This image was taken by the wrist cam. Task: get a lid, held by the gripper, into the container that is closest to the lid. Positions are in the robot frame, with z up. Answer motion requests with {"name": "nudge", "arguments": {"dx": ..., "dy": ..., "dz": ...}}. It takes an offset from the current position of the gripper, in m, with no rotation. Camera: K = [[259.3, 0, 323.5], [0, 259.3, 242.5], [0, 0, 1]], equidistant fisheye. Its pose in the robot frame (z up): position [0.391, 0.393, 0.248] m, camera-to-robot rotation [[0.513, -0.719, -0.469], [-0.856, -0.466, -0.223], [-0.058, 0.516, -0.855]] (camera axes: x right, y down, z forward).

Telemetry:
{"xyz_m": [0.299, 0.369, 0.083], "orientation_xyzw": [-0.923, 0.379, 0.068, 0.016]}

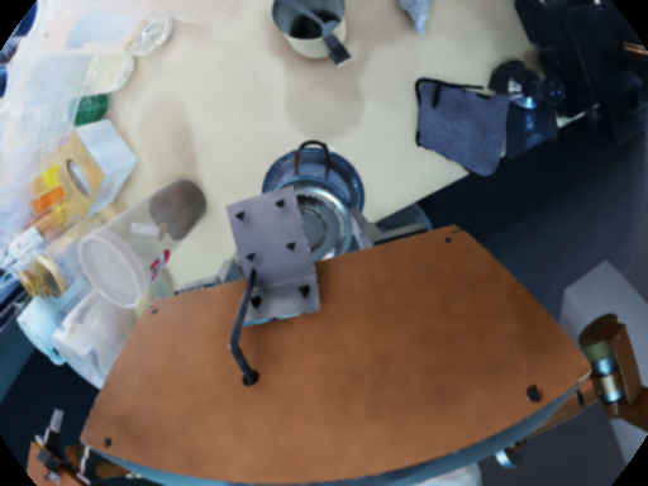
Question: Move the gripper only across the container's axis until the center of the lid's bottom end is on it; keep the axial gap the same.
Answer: {"name": "nudge", "arguments": {"dx": 0.005, "dy": -0.001, "dz": 0.000}}
